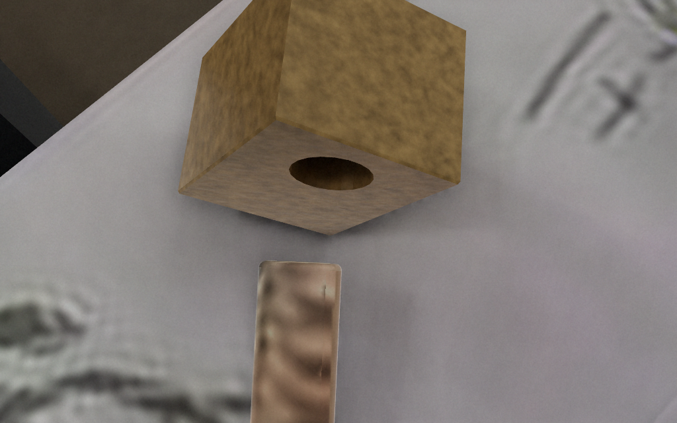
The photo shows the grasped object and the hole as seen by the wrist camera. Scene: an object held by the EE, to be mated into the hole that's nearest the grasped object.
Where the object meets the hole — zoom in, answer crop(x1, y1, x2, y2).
crop(80, 33, 470, 423)
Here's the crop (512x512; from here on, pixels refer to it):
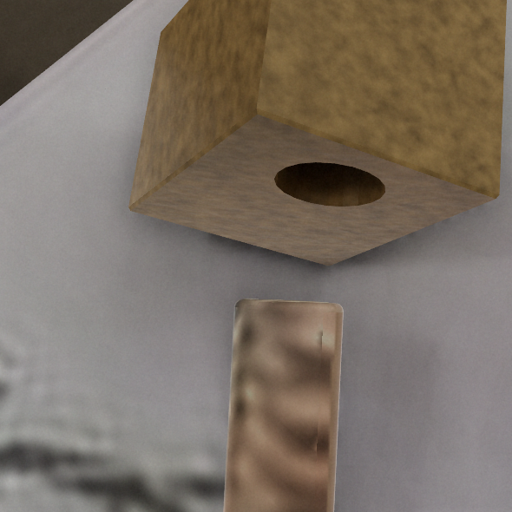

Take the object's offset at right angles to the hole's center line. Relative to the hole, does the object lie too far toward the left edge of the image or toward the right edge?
It lies too far toward the left edge.

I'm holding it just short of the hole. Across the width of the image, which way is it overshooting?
To the left.

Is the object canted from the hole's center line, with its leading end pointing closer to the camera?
yes

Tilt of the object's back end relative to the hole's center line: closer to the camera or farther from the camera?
farther

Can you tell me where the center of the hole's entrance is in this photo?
[329, 185]

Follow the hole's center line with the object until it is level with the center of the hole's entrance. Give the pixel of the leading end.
[304, 174]

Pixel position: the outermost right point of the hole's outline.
[385, 192]

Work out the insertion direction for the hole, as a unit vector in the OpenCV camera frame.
[0.09, -0.94, 0.33]

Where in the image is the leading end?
[289, 301]

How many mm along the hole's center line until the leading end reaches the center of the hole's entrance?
17.5 mm

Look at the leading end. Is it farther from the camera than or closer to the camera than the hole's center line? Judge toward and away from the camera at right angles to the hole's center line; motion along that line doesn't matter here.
closer

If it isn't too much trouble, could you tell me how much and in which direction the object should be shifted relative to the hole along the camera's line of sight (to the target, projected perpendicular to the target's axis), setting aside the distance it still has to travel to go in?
2.9 mm away from the camera

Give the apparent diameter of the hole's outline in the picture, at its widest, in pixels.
111

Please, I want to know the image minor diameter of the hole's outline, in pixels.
42

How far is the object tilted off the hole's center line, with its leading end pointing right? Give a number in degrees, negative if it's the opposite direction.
-3

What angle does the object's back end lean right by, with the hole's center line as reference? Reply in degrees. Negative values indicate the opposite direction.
3

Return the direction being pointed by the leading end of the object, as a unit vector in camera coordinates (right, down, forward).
[0.05, -1.00, 0.06]
